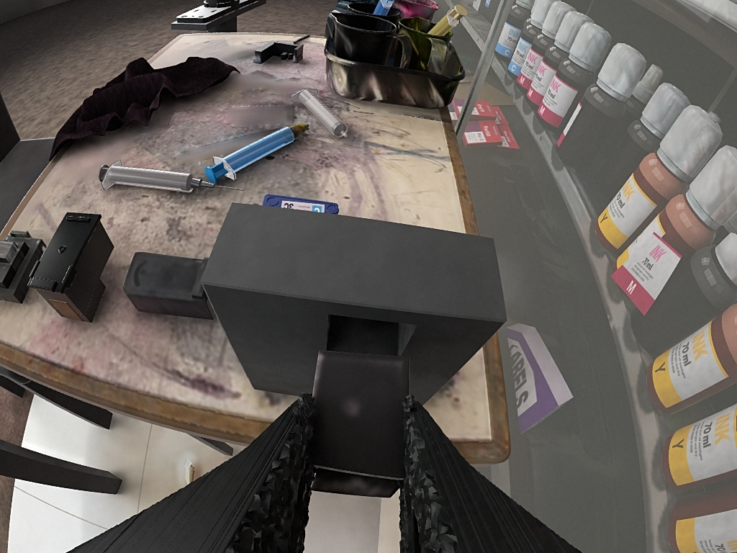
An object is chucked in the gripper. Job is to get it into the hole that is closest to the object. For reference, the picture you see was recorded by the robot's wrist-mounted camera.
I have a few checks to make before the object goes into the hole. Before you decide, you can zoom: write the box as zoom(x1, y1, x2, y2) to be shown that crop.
zoom(200, 220, 510, 530)
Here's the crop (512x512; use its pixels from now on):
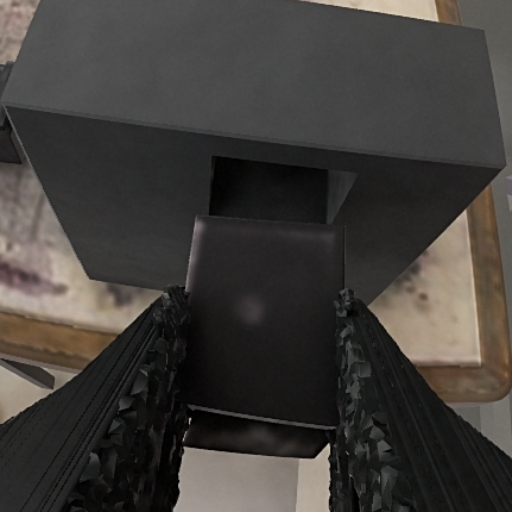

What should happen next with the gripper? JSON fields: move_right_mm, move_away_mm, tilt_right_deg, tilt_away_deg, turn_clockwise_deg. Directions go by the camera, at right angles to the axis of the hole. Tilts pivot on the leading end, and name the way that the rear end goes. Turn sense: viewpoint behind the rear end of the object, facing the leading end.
{"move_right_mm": 0.1, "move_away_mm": 2.0, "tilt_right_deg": 1, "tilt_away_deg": -1, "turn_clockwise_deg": 8}

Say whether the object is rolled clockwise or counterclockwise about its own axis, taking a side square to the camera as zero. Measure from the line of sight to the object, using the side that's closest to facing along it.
Counterclockwise

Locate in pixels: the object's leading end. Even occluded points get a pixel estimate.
(271, 247)

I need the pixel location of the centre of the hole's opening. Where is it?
(275, 198)

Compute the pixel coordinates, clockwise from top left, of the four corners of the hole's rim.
(211, 155), (358, 173), (326, 232), (207, 218)

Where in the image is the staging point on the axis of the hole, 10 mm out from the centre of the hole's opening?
(272, 246)

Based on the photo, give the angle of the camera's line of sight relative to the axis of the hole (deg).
65 deg

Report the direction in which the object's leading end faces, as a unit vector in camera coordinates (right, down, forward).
[0.08, -0.83, 0.56]

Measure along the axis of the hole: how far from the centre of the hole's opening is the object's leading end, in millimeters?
11.0 mm

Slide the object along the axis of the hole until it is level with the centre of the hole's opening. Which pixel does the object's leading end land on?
(275, 194)

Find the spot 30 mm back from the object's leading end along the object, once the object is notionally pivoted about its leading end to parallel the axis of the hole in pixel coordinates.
(258, 410)
